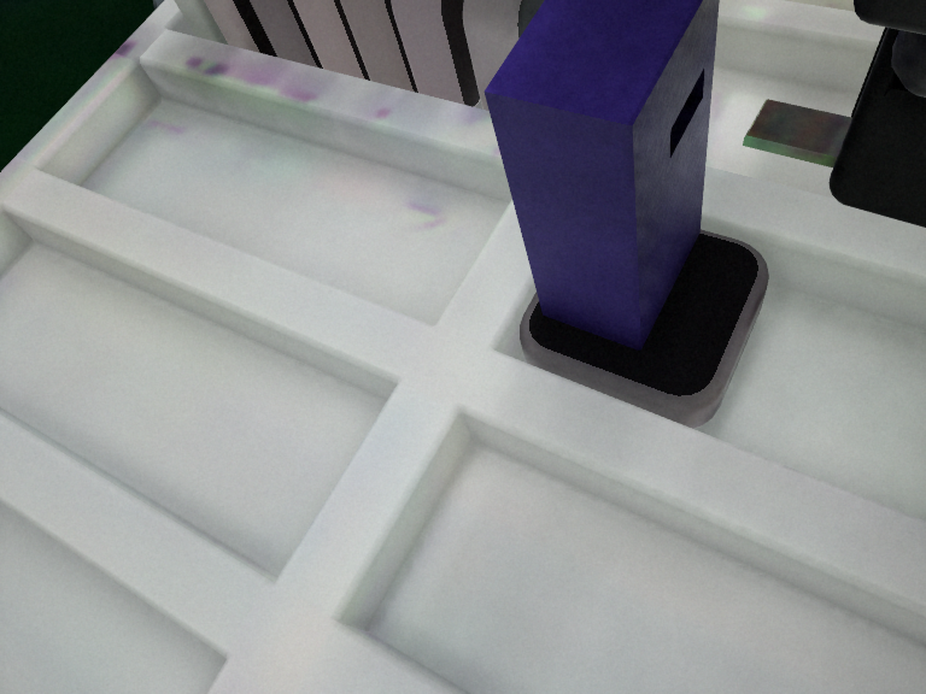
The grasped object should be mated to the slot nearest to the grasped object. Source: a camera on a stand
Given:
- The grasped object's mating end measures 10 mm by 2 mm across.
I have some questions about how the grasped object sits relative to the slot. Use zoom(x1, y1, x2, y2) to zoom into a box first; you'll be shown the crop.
zoom(580, 0, 890, 310)
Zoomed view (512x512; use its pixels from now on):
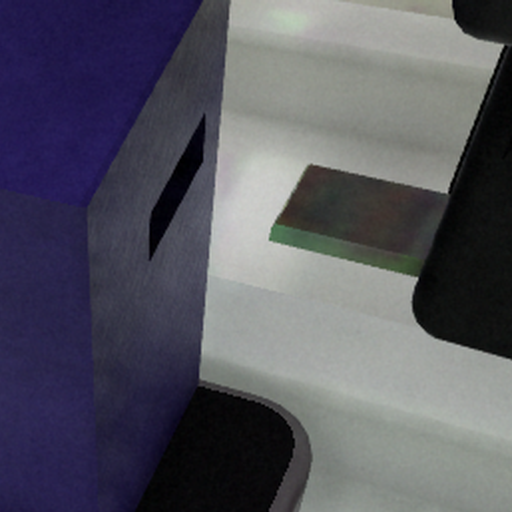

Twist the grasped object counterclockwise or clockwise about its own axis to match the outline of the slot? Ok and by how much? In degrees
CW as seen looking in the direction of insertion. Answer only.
counterclockwise, 7°

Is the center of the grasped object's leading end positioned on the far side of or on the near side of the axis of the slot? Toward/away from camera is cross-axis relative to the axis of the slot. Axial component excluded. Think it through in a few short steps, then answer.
Leading end at [288, 200], slot at [177, 187]
Gap along the axis ≈ 11.7 mm
Pushed straight in, it lands at [173, 176]
Its miss has a component of 6.8 px to the near side
Scale that way ≈ 2.34 px/mm
Offset = 6.8 / 2.34 = 2.9 mm
Final answer: near side

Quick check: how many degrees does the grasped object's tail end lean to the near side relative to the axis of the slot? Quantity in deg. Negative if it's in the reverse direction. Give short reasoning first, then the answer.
If it were straight, the grasped object would be seen about 81° from end-on
It's seen about 80° from end-on
Its tail end leans 81 - 80 = 1° to the near side, so its leading end points to the far side
Final answer: 1

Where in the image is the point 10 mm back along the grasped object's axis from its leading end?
[393, 225]

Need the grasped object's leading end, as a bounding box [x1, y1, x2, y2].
[268, 161, 307, 240]

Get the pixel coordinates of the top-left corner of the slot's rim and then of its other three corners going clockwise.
[206, 109], [202, 161], [148, 263], [149, 215]

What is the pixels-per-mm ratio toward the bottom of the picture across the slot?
10.2

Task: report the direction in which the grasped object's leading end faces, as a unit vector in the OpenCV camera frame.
[-0.84, -0.36, 0.41]

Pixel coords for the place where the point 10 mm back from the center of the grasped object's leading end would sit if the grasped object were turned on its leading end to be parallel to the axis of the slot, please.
[393, 223]
